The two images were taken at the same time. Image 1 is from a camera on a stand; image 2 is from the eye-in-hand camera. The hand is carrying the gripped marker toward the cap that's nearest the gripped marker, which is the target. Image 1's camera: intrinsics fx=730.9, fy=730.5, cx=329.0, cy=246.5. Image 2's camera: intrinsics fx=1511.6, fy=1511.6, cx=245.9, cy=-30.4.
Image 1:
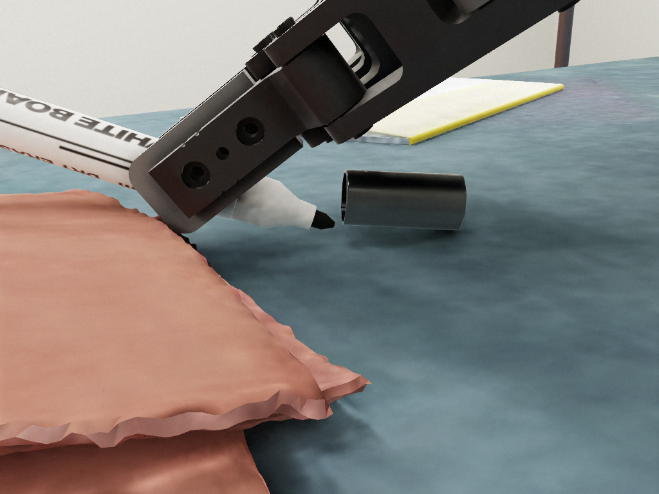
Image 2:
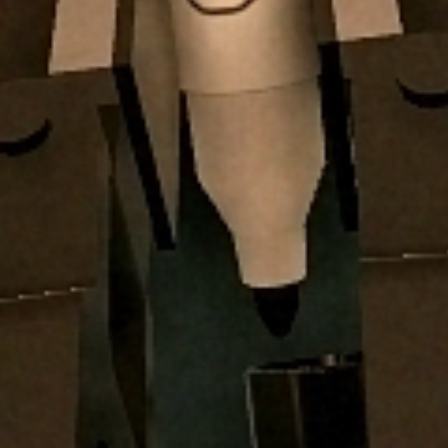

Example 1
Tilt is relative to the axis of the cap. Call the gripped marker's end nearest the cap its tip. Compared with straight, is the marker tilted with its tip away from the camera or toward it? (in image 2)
It's tilted with its tip away from the camera.
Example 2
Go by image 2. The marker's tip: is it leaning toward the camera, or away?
away
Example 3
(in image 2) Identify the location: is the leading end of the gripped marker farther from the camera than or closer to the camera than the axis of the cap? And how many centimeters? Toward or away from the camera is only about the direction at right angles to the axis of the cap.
Farther, 0.68 cm
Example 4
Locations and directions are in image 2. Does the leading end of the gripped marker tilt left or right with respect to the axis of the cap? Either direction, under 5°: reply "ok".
ok
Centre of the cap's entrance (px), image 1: [344, 197]
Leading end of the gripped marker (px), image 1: [334, 224]
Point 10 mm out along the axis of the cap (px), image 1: [306, 195]
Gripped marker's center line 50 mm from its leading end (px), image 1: [147, 164]
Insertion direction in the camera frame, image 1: [1.00, 0.04, 0.08]
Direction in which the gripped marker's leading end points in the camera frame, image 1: [0.94, 0.30, 0.14]
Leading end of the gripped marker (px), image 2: [280, 334]
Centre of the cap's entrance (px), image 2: [320, 361]
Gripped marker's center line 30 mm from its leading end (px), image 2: [246, 41]
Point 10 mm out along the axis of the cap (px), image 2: [307, 255]
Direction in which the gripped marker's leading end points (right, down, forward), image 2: [0.12, 0.99, 0.09]
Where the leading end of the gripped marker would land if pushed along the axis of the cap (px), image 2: [283, 360]
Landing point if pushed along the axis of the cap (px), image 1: [343, 225]
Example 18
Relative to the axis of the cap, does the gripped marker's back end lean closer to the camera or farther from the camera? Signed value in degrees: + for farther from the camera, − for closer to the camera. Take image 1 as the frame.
-3
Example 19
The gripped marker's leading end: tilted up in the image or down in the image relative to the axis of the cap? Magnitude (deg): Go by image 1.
Down, 15°
